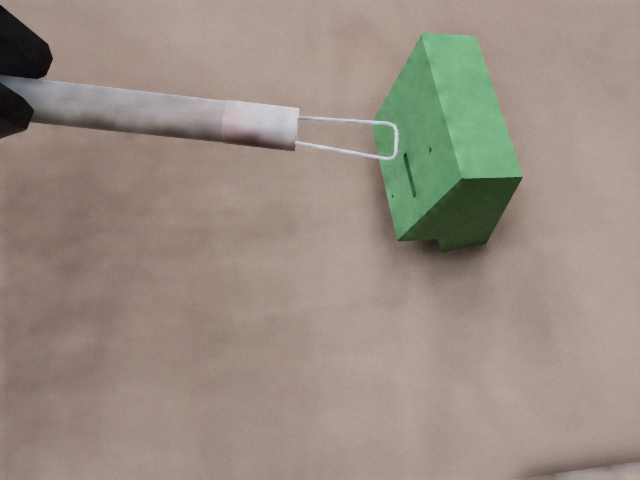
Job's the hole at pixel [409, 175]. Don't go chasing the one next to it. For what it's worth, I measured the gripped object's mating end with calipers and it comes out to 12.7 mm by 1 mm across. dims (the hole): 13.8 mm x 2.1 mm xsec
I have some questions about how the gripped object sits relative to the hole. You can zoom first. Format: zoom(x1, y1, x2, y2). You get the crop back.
zoom(220, 0, 460, 240)
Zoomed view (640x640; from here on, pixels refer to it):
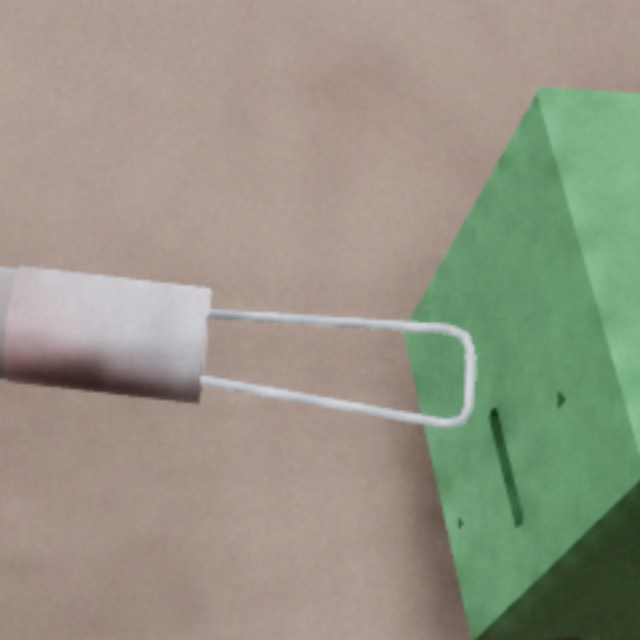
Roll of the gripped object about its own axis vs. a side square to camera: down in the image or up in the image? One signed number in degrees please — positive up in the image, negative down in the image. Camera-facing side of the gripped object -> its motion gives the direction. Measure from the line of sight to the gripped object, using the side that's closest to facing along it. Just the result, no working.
34
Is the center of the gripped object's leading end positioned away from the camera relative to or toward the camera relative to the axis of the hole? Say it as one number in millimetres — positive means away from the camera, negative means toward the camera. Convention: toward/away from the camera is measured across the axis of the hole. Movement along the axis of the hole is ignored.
3
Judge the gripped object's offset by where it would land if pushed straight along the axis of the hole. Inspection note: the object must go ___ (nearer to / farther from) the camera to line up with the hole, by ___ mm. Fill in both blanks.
Nearer to, 3 mm
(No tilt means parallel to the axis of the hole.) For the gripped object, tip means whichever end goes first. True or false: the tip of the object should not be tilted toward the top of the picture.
False
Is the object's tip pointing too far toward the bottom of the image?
Yes
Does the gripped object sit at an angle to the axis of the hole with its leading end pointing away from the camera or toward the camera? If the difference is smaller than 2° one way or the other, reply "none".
toward
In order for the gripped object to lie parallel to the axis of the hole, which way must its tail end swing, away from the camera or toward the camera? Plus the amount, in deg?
toward, 15°
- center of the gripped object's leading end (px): (475, 379)
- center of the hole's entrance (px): (505, 466)
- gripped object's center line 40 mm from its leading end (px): (95, 337)
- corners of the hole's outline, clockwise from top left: (495, 404), (524, 521), (516, 530), (488, 414)
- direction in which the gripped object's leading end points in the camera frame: [0.99, 0.10, 0.03]
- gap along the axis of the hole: 2 mm
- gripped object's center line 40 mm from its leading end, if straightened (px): (96, 381)
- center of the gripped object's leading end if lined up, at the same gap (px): (488, 467)
